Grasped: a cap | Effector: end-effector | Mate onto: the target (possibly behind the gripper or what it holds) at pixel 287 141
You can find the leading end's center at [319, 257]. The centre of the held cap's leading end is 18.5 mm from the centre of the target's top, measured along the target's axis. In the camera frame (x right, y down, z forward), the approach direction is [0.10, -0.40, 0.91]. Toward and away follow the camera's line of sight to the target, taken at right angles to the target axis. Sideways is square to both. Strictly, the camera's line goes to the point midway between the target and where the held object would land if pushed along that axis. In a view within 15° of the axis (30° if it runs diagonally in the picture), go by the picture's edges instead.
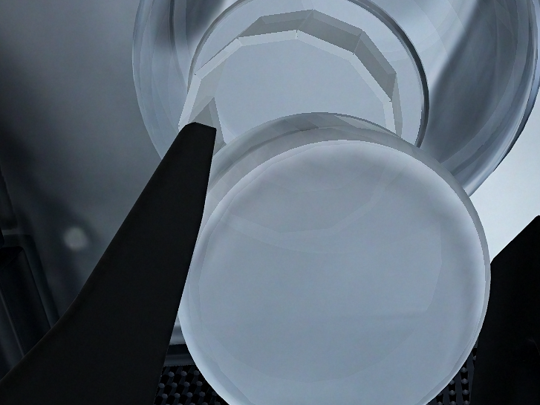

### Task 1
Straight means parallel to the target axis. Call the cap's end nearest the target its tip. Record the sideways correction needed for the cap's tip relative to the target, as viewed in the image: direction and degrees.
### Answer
Right, 12°

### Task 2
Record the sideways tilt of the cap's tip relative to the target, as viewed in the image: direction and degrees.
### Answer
Left, 12°

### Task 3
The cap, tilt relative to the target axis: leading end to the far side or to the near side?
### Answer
far side

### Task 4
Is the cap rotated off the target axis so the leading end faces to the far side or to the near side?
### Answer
far side

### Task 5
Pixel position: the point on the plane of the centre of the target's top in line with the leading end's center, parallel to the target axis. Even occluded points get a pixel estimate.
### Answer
[334, 205]

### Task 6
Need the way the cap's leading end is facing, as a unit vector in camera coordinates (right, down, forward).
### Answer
[-0.22, -0.14, 0.97]

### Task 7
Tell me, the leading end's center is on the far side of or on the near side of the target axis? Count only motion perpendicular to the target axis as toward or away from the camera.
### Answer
far side

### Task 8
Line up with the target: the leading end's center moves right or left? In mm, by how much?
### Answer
left, 11.1 mm

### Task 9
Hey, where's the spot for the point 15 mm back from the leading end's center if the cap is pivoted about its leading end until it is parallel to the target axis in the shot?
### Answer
[304, 312]
